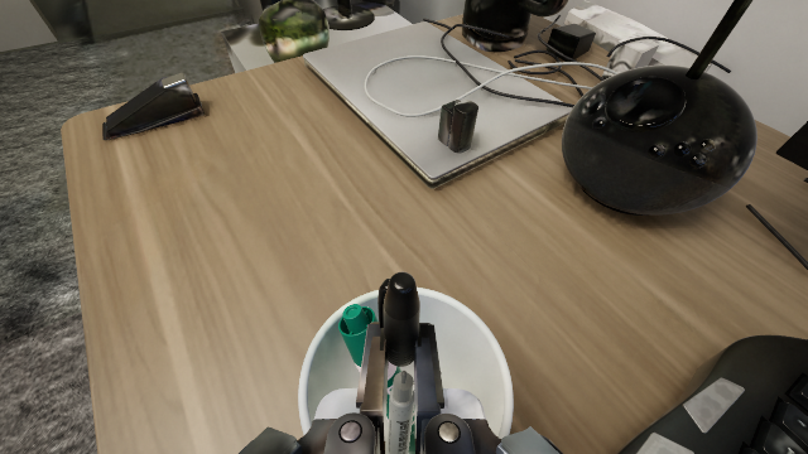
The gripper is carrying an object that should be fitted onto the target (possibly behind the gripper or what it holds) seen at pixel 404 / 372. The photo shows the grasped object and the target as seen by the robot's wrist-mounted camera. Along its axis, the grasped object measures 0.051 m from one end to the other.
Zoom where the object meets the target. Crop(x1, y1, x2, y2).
crop(340, 280, 470, 410)
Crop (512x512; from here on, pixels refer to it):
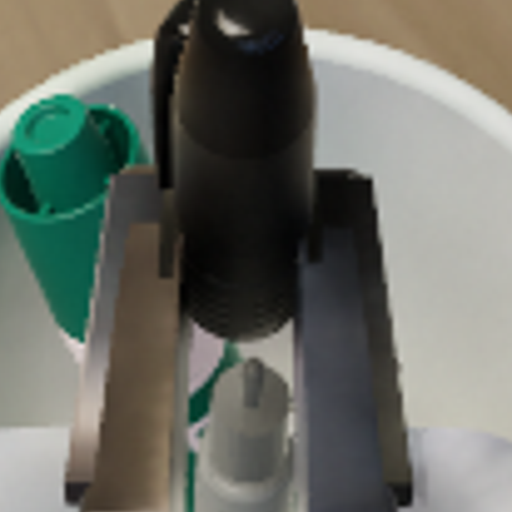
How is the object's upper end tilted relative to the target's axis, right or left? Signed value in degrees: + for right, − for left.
-1
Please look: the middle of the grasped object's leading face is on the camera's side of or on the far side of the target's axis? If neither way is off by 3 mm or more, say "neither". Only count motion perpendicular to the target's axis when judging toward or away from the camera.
neither
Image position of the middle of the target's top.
[253, 366]
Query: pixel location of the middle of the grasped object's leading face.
[241, 277]
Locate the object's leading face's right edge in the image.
[306, 281]
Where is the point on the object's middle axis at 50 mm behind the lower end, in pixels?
[244, 5]
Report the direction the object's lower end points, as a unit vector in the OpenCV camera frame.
[-0.01, 0.63, 0.77]
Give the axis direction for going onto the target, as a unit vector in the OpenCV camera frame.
[-0.02, 0.63, 0.78]
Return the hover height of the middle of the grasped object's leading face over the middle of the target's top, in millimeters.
25.9 mm
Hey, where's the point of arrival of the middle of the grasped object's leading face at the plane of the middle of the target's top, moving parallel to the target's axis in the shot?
[237, 363]
